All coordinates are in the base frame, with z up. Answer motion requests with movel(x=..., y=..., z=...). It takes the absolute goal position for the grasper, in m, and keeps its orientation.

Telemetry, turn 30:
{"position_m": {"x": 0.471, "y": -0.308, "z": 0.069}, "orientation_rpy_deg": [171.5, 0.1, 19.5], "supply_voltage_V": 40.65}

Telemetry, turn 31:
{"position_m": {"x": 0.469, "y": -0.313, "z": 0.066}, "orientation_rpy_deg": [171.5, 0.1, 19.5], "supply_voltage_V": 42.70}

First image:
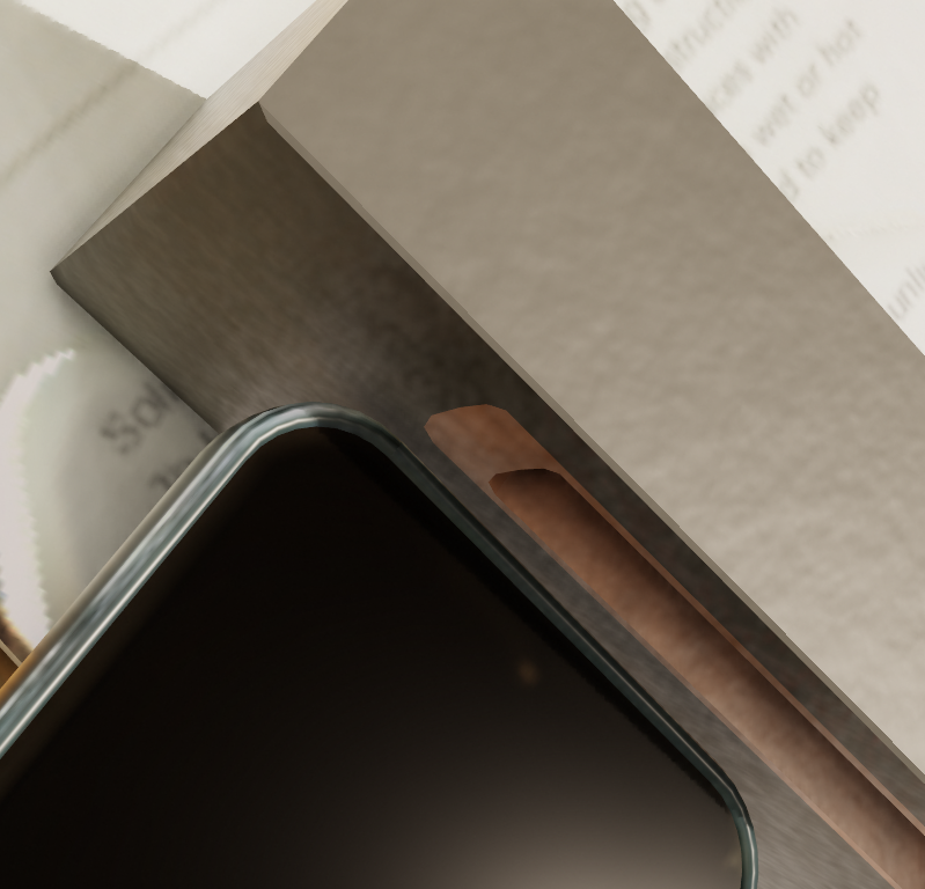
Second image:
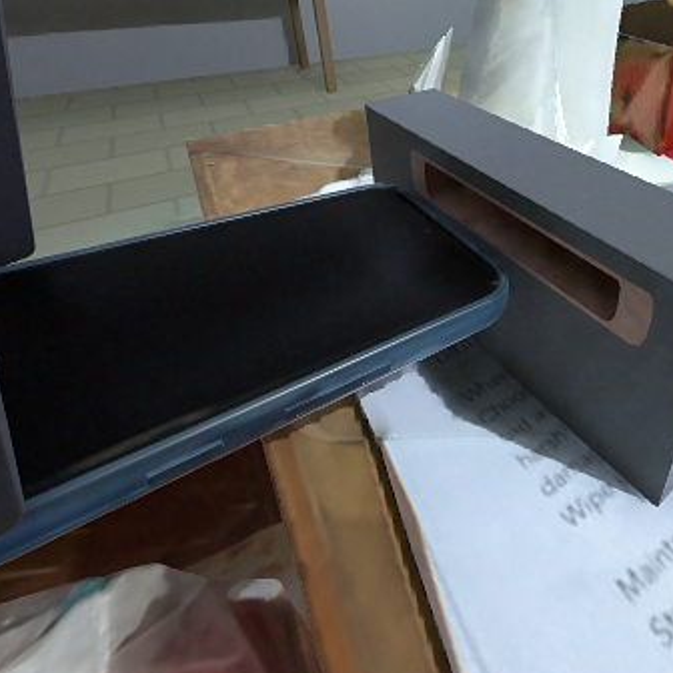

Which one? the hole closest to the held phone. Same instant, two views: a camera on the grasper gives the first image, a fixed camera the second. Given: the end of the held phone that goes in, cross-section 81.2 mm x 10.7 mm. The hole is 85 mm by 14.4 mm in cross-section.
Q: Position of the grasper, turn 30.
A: {"x": 0.471, "y": -0.308, "z": 0.069}
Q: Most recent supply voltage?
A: 42.70 V
